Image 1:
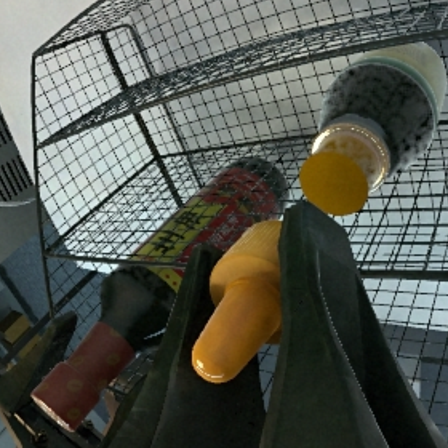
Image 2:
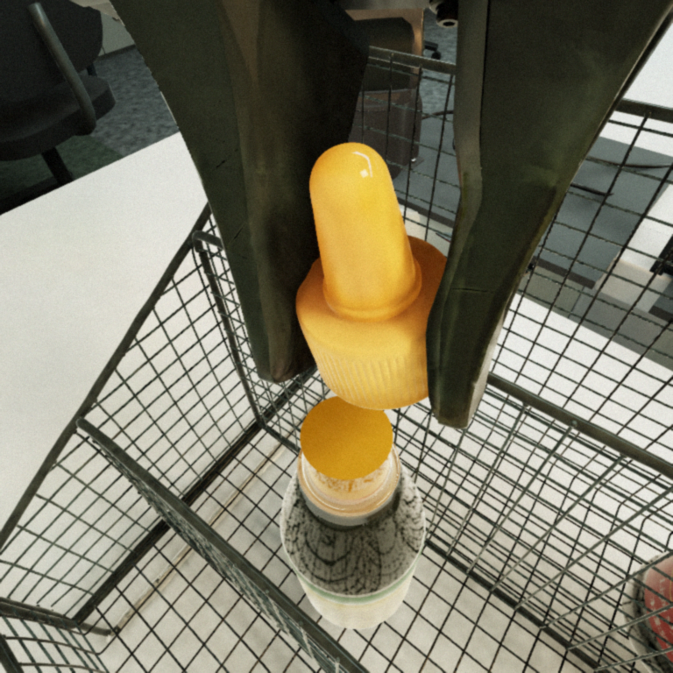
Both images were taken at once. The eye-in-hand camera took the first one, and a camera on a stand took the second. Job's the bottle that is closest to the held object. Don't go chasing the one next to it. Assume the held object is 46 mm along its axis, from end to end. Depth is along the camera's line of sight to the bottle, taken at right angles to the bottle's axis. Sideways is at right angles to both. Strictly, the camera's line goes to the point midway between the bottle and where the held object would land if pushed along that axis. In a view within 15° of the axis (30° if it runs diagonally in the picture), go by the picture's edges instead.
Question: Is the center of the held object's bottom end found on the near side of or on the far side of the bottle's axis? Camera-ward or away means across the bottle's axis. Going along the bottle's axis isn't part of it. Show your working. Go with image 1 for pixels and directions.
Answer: Image 1: leading end at (284, 266), bottle at (333, 185)
Image 2: leading end at (386, 346), bottle at (346, 434)
Let g be the gap along the axis, d the offset away from image 1's camera, and s the offset to the right in image 1
s ≈ 1.4 mm
In image 1 it looks 28.0 mm out along the axis: 0.58 g + 0.82 d - 0.01 s = 28.0
In image 2 it looks 10.0 mm across the axis (right is positive): 0.99 d - 0.11 s = 10.0
Solving: g = 33.8 mm, d = 10.3 mm
=> Far side
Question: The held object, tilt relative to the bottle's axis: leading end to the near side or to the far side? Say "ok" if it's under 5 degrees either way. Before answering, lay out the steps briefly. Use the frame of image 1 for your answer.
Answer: Leading end at (284, 266)
30 mm back along its center line: (238, 328)
If it were straight, that would be at (234, 339)
The difference has a component of 10.2 px to the near side
At about 1.99 px/mm, that's 10.2 / 1.99 = 5.1 mm
Its rear end leans asin(5.1 / 30) = 10° that way, so its leading end points to the far side
=> Far side
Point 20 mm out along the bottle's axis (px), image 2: (343, 394)
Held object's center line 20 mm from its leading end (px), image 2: (372, 283)
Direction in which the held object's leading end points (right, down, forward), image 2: [0.21, 0.58, 0.78]
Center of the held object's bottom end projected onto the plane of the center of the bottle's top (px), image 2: (381, 423)
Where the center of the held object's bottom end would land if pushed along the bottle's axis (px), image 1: (323, 206)
